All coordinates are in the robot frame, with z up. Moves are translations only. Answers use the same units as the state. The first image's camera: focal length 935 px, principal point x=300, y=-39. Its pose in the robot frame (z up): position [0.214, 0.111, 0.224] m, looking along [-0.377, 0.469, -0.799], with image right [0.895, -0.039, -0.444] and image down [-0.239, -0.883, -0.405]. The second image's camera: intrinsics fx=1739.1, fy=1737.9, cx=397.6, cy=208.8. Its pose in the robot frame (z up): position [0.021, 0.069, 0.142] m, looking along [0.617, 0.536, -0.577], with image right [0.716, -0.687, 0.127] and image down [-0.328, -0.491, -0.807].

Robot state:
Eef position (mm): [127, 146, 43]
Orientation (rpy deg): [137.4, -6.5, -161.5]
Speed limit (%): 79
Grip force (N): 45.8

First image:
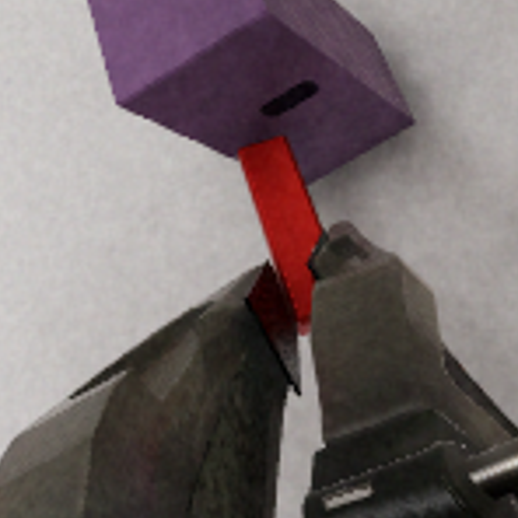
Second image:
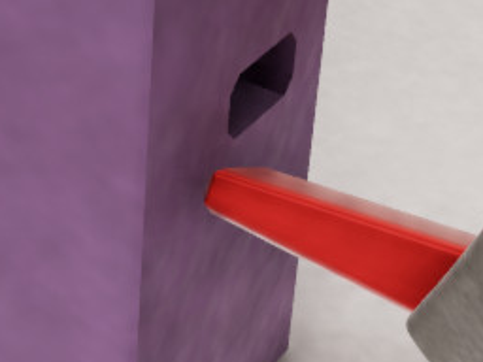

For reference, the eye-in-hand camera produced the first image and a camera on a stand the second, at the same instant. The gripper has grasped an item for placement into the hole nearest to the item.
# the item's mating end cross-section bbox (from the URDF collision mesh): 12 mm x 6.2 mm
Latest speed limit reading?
79%

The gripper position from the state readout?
[127, 146, 43]
